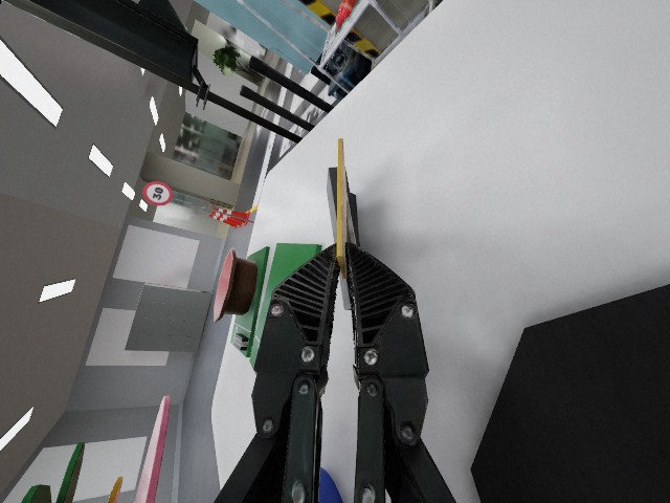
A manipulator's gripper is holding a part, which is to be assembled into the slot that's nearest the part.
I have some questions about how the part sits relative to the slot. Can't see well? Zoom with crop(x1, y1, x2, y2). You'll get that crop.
crop(290, 150, 460, 320)
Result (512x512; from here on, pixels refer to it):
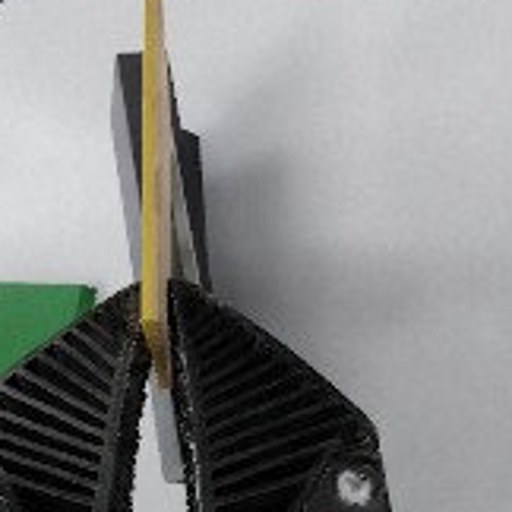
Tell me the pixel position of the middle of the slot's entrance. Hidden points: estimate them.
[179, 248]
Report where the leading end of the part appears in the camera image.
[164, 242]
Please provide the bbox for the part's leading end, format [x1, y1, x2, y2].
[158, 113, 171, 390]
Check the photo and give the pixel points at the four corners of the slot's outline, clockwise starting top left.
[146, 121], [168, 120], [218, 394], [193, 397]
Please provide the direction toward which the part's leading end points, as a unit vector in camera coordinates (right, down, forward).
[0.08, 0.33, 0.94]
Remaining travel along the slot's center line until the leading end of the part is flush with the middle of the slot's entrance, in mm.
4 mm
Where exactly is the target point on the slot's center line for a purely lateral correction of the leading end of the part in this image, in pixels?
[182, 240]
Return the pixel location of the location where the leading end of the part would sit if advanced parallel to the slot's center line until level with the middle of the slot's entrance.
[162, 250]
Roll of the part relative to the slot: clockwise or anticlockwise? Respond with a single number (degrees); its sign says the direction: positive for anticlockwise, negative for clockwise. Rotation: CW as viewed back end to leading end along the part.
-9
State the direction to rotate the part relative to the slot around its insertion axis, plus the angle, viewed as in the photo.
counterclockwise, 9°
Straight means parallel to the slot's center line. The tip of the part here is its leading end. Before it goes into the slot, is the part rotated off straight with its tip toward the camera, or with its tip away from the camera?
It's rotated with its tip away from the camera.
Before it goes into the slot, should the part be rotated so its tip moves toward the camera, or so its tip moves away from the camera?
It should be rotated so its tip moves toward the camera.
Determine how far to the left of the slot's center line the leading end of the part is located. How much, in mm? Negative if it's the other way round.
4
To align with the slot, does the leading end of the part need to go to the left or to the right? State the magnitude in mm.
Right, 4 mm
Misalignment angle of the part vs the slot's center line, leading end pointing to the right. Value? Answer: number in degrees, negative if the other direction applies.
9
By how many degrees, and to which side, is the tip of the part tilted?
9° to the right
